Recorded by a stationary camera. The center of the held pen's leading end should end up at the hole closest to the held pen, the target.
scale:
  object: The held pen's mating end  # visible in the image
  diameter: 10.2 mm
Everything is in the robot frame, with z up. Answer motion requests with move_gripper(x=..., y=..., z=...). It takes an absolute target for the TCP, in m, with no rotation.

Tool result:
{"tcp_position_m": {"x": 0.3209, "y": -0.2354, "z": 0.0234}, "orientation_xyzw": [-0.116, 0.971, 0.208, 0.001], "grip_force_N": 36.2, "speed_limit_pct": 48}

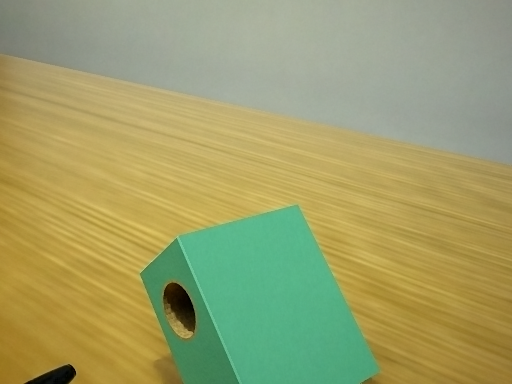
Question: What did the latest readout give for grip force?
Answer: 36.2 N
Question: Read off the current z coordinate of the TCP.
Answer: 0.0234
